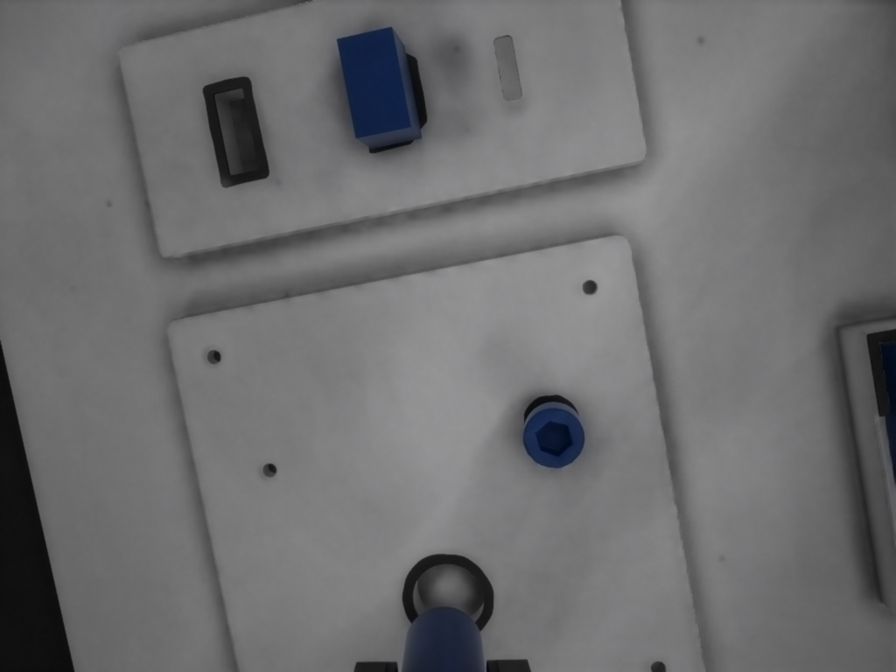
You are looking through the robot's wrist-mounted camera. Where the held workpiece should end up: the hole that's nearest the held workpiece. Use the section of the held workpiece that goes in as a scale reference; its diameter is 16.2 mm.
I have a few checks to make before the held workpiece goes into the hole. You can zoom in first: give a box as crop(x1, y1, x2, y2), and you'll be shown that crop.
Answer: crop(380, 512, 540, 672)
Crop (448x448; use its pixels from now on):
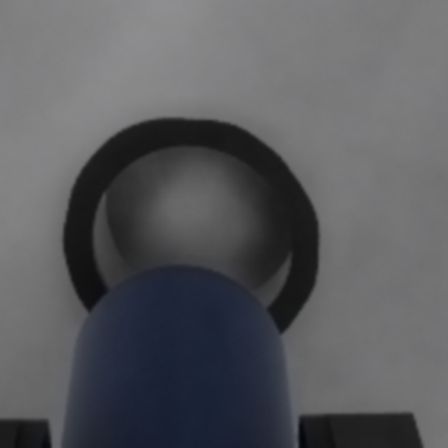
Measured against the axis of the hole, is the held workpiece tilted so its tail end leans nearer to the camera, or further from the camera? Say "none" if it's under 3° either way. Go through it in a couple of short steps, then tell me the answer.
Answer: Leading end at x=179, y=370
10 mm back along its center line: x=178, y=420
If it were straight, that would be at x=162, y=431
The difference has a component of 14.8 px nearer to the camera
At about 13.42 px/mm, that's 14.8 / 13.42 = 1.1 mm
Its tail end leans asin(1.1 / 10) = 6° that way, so its leading end points further from the camera
So: nearer
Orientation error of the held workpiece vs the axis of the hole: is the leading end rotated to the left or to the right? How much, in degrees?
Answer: left, 5°
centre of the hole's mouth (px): x=191, y=243
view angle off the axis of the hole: 22°
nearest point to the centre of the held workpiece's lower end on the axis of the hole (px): x=154, y=368
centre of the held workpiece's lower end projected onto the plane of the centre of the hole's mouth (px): x=213, y=245
